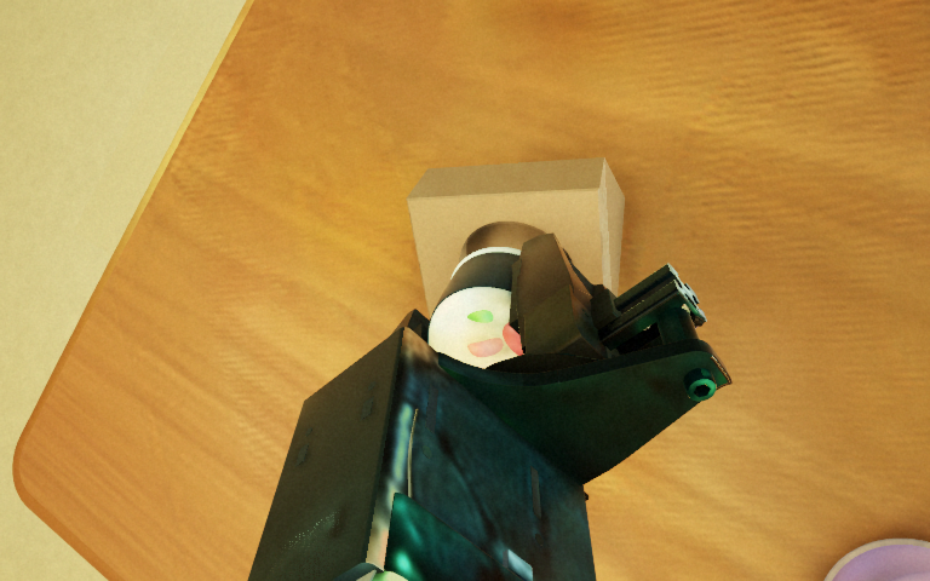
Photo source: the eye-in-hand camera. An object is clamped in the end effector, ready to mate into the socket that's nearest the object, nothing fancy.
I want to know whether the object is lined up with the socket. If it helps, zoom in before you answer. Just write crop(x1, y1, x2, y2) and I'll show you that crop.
crop(380, 190, 610, 420)
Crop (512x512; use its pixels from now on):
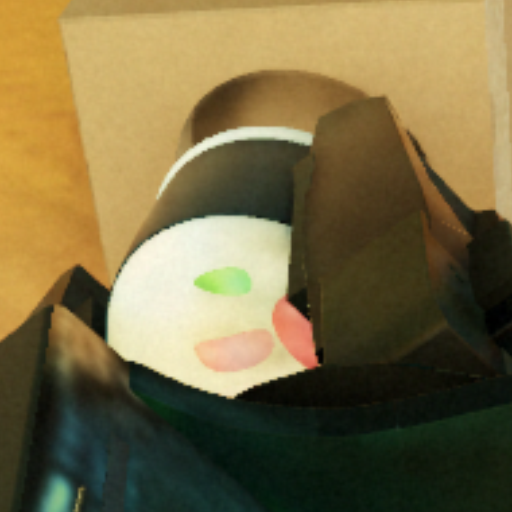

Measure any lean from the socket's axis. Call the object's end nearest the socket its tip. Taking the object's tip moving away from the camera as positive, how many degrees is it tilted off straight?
5°

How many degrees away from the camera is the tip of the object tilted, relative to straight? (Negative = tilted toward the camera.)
5°

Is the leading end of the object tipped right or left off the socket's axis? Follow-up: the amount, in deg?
1 degree left

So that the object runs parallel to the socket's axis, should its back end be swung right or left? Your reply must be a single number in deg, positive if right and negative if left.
-1

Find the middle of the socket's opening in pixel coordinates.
(303, 189)

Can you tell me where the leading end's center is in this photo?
(284, 245)

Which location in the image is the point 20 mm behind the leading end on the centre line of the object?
(263, 321)

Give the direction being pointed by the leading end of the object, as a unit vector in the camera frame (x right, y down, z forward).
[0.17, -0.42, 0.89]

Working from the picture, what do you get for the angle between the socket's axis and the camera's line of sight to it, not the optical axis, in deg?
30

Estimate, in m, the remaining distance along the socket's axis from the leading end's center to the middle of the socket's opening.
0.0142 m

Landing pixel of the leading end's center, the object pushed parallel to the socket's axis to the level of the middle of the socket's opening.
(302, 191)
